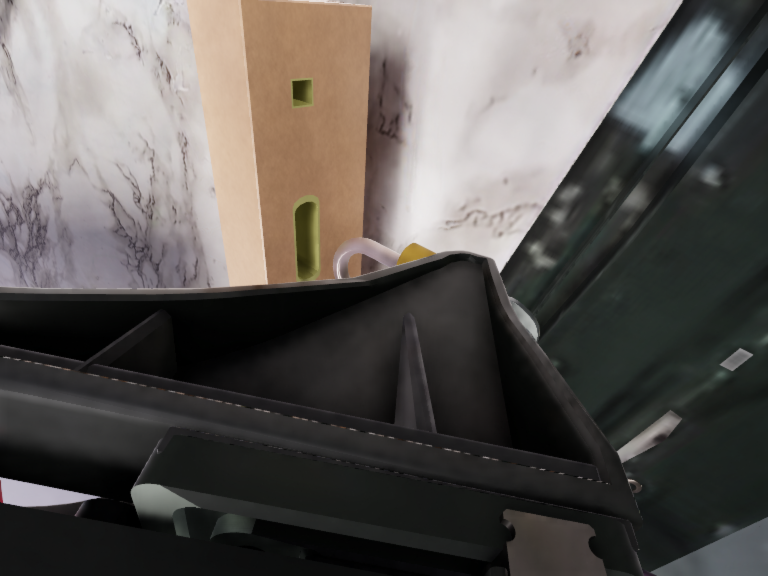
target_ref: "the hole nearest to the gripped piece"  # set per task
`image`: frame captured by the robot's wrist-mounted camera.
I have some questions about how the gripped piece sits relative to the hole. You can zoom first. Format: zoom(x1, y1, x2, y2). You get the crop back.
zoom(260, 180, 400, 320)
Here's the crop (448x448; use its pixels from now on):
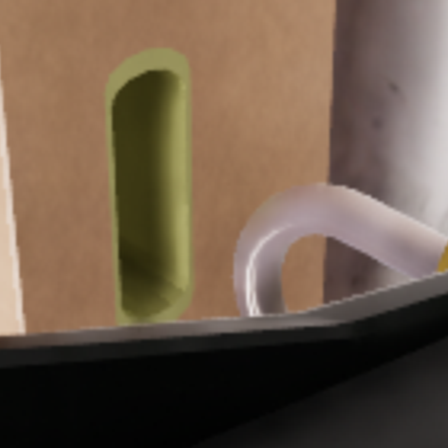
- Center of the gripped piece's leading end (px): (239, 248)
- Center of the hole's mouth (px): (152, 199)
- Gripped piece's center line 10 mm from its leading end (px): (316, 292)
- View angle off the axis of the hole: 44°
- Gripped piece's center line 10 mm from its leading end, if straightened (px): (304, 287)
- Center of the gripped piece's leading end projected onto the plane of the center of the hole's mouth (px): (153, 197)

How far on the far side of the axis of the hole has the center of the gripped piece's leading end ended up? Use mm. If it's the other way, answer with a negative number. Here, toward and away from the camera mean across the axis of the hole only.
0.0

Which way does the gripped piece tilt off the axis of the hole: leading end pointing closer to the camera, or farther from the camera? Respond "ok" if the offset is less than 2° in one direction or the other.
Closer

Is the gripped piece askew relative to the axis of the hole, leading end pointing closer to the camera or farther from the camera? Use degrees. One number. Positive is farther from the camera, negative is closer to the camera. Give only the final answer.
-15
